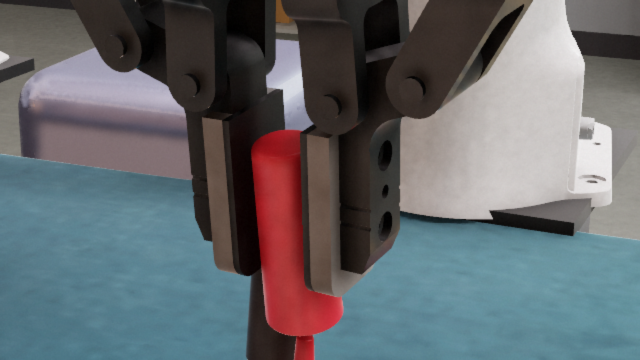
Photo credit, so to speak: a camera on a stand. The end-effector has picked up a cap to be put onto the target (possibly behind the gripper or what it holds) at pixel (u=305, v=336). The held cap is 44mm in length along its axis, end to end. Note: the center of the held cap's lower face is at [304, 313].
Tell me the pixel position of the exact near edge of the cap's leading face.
[305, 336]

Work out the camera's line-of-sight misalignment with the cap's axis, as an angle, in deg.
56°

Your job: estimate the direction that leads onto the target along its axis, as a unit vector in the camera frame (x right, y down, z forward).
[-0.01, 0.95, 0.32]

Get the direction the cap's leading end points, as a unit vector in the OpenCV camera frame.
[0.09, 0.87, 0.48]

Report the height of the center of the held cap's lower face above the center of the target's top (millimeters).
5.7 mm

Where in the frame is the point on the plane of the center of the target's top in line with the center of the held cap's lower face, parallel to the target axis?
[304, 336]

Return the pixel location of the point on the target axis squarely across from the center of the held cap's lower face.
[305, 313]

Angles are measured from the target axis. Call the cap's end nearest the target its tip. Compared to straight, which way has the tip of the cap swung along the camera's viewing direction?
Away from the camera

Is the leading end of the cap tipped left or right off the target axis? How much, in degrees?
Right, 6°
